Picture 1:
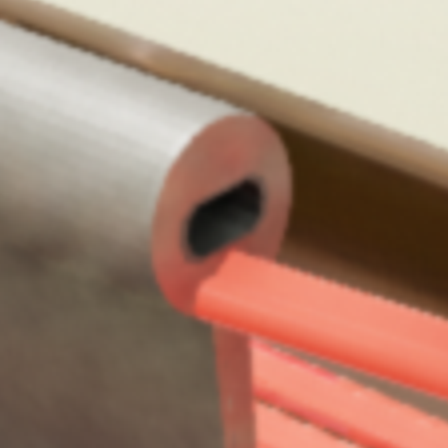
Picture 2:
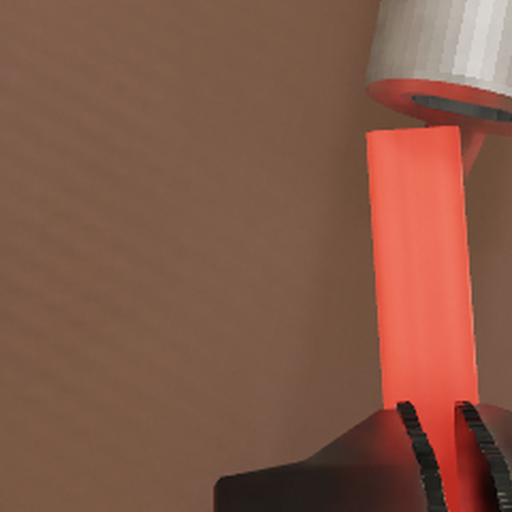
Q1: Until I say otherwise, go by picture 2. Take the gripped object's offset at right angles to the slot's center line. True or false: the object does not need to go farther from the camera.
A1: True
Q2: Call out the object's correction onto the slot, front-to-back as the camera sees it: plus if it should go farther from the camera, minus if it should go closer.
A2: -3 mm
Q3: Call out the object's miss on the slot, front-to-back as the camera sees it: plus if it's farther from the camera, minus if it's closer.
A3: +3 mm
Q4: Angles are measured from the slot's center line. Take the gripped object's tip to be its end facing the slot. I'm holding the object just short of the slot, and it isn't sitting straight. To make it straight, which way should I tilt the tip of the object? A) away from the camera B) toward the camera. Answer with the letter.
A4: A
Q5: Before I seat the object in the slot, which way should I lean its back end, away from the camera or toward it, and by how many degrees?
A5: Toward the camera, by 8 degrees.
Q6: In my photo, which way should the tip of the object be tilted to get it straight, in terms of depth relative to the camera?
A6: Away from the camera
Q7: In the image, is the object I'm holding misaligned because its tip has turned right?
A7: No
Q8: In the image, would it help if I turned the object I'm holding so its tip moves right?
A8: Yes
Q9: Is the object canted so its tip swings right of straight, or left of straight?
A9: Left
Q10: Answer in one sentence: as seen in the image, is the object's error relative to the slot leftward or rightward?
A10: Its error is leftward.
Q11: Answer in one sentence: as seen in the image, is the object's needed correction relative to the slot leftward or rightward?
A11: Its needed correction is rightward.
